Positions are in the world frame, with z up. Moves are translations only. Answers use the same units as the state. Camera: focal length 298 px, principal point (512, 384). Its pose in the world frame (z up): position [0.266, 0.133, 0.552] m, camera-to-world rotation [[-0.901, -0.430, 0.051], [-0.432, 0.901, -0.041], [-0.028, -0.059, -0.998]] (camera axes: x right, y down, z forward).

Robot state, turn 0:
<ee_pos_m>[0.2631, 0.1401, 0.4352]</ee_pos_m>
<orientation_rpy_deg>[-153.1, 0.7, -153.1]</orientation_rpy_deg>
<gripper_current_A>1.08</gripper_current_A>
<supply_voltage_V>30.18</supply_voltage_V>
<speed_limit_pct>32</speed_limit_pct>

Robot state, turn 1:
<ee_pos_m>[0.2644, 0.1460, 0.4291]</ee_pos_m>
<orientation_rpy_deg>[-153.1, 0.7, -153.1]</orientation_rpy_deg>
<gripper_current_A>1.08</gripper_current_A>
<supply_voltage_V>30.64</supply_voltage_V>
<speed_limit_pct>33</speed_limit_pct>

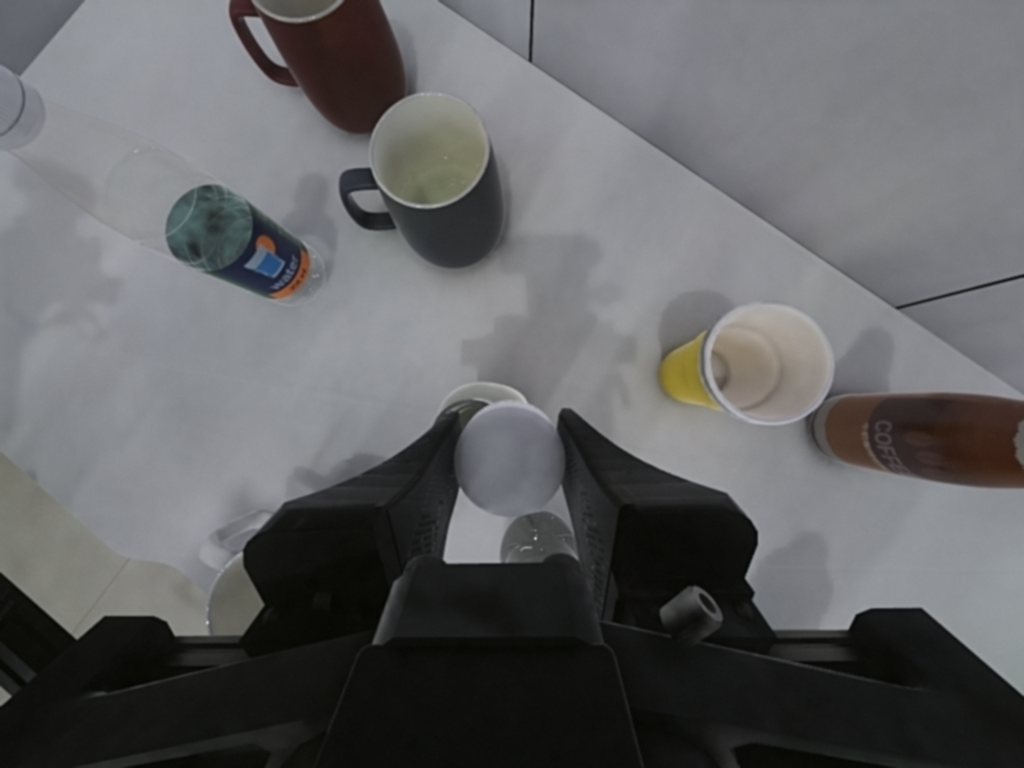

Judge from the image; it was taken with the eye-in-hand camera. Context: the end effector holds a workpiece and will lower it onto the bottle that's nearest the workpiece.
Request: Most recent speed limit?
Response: 33%

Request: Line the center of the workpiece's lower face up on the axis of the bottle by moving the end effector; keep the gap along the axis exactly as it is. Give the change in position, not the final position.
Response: [0.0161, 0.0043, 0.0000]

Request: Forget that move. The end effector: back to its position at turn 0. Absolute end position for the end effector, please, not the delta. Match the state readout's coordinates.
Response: [0.2631, 0.1401, 0.4352]

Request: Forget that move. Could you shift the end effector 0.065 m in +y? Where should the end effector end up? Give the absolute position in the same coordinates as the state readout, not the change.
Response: [0.2644, 0.2110, 0.4291]
